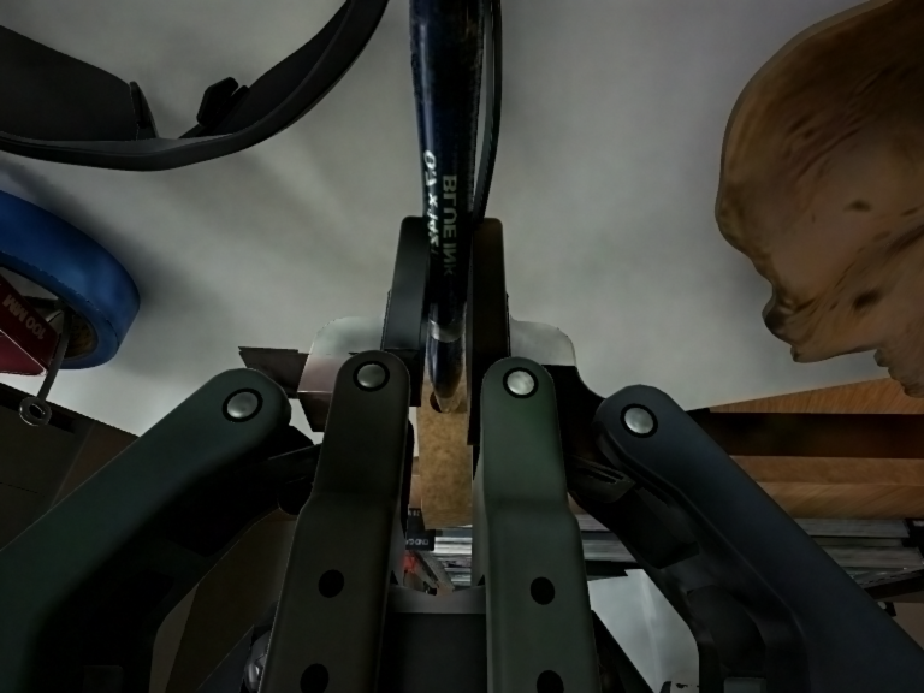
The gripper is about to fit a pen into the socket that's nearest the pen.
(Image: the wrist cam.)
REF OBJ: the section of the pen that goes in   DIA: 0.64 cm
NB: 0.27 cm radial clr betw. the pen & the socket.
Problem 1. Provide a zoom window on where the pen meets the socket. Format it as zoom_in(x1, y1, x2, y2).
zoom_in(380, 360, 510, 490)
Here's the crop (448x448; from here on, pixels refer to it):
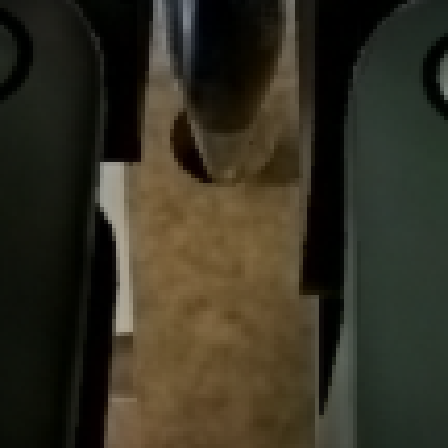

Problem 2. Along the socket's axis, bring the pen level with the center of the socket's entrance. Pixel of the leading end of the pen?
[223, 195]

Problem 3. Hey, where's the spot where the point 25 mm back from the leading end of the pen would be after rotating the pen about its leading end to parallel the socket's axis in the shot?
[219, 54]

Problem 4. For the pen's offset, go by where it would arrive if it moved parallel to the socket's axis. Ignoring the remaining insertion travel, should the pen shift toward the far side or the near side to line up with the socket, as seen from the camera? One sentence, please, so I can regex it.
It should shift toward the far side.

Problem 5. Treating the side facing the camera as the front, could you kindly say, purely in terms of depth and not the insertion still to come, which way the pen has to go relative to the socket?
Toward the back

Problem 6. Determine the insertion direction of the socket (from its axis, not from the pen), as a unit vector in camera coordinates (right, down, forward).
[-0.02, 0.57, 0.82]

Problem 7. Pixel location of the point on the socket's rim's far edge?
[221, 91]

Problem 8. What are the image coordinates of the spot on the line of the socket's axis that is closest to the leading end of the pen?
[222, 116]

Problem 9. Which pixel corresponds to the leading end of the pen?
[223, 174]

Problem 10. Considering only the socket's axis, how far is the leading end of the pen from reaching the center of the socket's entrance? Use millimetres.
5.0 mm

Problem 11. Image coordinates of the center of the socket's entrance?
[223, 137]

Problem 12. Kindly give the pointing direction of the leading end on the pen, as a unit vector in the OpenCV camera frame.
[-0.03, 0.56, 0.82]

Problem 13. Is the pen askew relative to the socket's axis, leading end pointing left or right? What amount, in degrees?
left, 1°

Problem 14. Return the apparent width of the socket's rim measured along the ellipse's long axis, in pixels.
105 px

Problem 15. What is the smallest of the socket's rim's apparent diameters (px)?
92 px
